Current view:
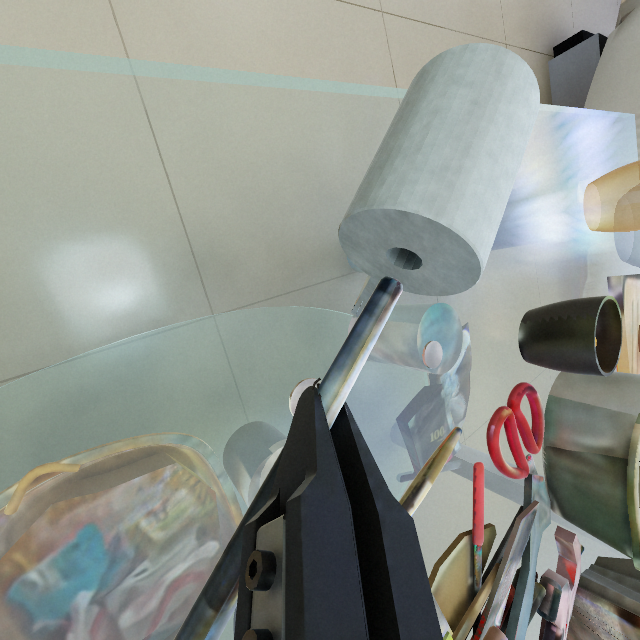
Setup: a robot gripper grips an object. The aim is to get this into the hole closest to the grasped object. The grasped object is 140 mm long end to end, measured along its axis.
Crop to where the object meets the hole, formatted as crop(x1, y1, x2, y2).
crop(290, 180, 500, 390)
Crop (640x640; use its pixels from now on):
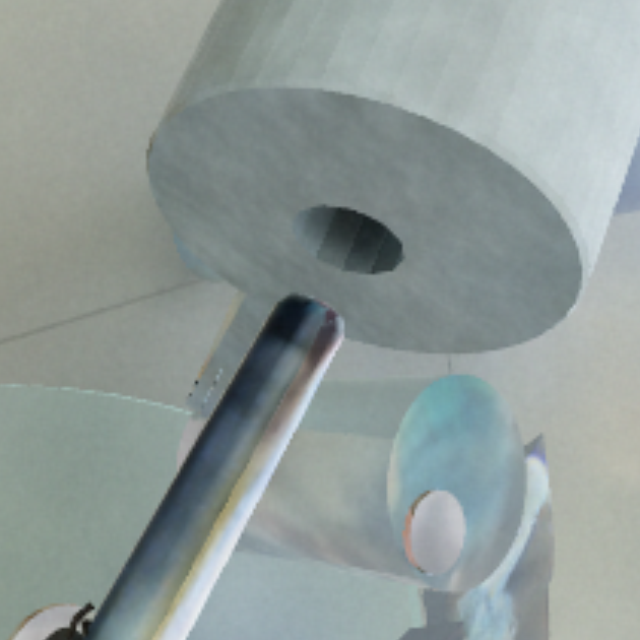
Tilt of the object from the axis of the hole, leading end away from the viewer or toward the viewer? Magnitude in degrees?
16 degrees toward
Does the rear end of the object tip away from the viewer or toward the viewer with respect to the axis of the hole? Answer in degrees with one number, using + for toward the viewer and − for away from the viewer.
-16
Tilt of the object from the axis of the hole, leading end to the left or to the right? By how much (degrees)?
6 degrees right
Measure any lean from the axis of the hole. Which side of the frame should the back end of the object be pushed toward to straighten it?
Right
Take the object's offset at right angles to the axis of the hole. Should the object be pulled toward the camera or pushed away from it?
pushed
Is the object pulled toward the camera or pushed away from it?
pulled
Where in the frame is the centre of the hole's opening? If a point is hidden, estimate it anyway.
(346, 241)
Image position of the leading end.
(318, 302)
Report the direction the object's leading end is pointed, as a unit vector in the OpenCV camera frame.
[0.48, -0.88, -0.04]
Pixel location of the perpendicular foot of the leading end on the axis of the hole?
(311, 324)
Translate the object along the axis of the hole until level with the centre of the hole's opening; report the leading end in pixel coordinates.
(355, 214)
